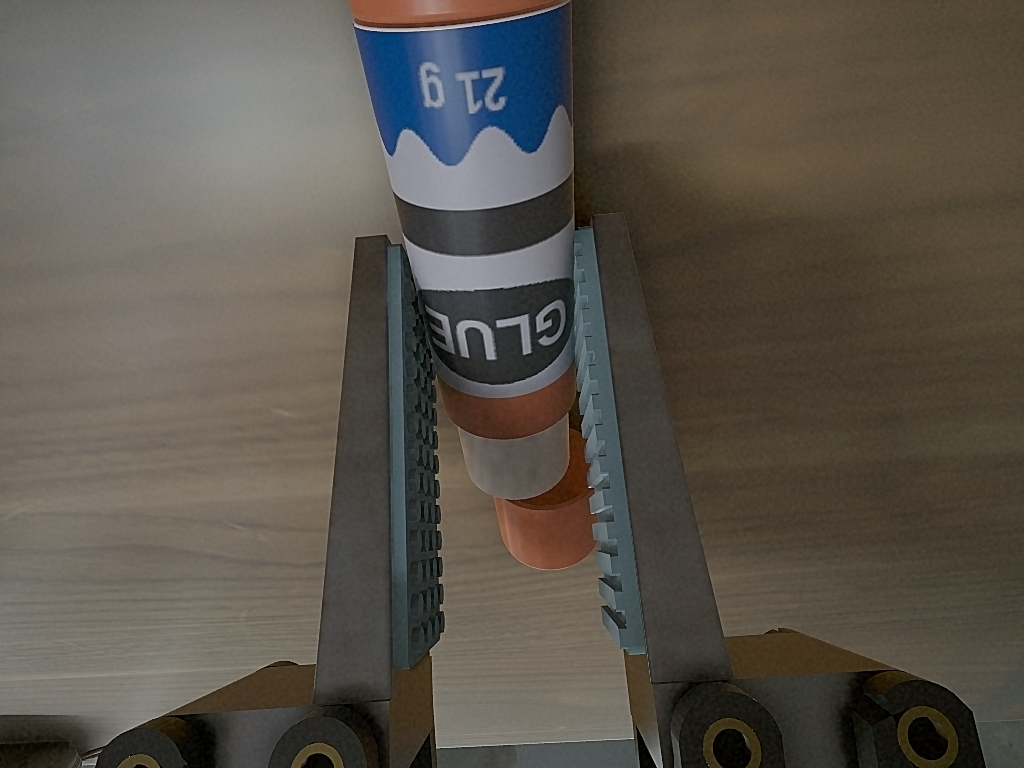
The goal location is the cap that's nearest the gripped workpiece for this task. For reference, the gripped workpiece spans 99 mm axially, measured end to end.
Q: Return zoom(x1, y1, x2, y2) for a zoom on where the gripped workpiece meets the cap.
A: zoom(230, 80, 800, 650)
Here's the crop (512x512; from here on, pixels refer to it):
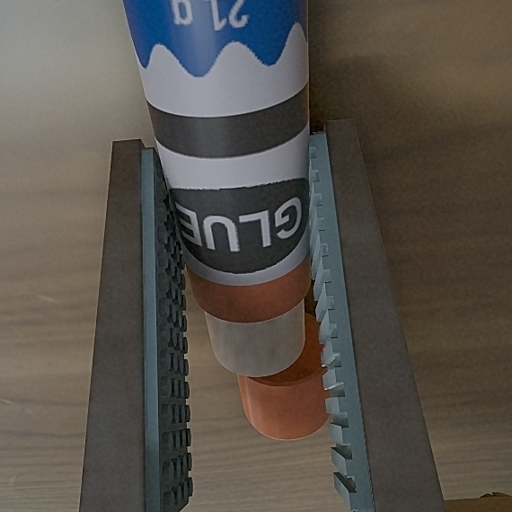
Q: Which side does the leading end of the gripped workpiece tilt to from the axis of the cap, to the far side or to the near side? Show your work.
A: If it were straight, the gripped workpiece would be seen about 42° from end-on
It's seen about 41° from end-on
Its rear end leans 42 - 41 = 1° to the near side, so its leading end points to the far side
Answer: Far side
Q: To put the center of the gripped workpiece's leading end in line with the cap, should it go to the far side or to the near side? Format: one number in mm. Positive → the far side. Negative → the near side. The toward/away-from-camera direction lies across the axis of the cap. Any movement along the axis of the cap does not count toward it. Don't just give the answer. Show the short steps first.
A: Leading end at x=258, y=339, cap at x=282, y=344
Gap along the axis ≈ 5.8 mm
Pushed straight in, it lands at x=260, y=354
Its miss has a component of 7.0 px to the near side
Scale that way ≈ 3.0 px/mm
Offset = 7.0 / 3.0 = 2.3 mm
Answer: 2.3
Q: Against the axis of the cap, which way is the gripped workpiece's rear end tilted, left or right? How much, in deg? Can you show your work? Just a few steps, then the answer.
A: Leading end at x=258, y=339
50 mm back along its center line: x=235, y=155
If it were straight, that would be at x=232, y=152
The difference has a component of 3.2 px right
At about 5.57 px/mm, that's 3.2 / 5.57 = 0.6 mm
Its rear end leans asin(0.6 / 50) = 1° that way, so its leading end points left
Answer: Right, 1°
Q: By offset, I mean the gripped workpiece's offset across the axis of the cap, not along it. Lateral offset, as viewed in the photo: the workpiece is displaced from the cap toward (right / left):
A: Left
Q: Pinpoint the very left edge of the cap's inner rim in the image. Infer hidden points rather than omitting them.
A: x=237, y=350
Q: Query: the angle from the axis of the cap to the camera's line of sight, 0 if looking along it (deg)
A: 41°
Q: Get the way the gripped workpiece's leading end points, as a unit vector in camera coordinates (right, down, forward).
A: [0.09, 0.74, 0.66]
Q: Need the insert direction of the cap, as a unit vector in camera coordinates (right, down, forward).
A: [0.10, 0.76, 0.64]
